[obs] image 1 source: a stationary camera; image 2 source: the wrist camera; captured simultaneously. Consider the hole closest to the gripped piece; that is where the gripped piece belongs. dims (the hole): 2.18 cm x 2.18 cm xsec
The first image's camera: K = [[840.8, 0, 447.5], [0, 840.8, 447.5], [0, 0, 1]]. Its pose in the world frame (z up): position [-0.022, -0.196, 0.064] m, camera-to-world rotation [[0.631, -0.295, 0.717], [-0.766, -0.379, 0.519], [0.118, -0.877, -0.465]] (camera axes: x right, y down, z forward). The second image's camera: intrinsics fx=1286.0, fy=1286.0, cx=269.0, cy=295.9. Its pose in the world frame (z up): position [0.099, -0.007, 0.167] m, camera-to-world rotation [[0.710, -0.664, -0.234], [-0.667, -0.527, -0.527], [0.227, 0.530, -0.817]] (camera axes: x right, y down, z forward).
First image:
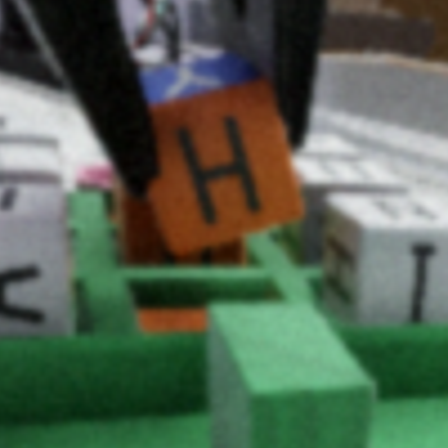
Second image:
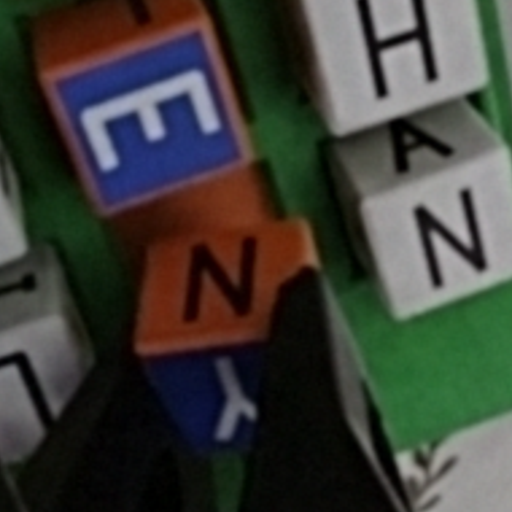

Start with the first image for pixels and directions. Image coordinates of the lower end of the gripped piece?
(229,215)
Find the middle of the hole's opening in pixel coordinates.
(211,301)
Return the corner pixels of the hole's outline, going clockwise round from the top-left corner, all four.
(124,278), (270,277), (305,326), (138,331)
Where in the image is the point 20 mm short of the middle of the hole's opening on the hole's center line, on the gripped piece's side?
(209,168)
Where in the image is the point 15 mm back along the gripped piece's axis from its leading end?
(198,115)
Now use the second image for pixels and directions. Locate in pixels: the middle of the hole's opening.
(209,260)
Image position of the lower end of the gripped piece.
(245,283)
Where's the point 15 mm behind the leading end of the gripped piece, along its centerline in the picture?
(238,367)
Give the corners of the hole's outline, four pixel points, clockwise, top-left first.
(99,221), (266,160), (310,297), (155,354)
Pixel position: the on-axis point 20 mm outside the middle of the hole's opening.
(239,342)
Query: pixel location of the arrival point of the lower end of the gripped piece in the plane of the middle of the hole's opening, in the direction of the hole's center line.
(225,234)
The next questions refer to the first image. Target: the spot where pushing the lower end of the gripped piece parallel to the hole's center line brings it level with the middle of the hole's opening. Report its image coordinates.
(229,295)
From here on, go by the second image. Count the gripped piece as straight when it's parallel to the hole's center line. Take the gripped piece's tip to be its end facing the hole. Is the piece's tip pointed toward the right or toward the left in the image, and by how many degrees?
Toward the right, 18°
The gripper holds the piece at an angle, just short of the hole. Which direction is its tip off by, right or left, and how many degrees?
Right, 18 degrees
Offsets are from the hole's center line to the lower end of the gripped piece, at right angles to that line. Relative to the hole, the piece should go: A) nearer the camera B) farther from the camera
B
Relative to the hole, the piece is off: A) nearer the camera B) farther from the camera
A
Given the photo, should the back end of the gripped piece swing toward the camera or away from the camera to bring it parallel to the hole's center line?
toward
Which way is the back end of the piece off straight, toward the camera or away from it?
Away from the camera, by 5°.
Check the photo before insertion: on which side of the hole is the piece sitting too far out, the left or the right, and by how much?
The right, 3.4 mm
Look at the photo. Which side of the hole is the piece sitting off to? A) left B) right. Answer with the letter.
B
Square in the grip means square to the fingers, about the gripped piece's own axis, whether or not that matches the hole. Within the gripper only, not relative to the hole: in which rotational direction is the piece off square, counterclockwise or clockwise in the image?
Clockwise
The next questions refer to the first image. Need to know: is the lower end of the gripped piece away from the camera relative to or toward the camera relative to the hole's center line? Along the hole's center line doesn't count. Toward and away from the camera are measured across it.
away
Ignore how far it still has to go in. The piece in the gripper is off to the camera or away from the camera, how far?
Away from the camera, 3.5 mm.
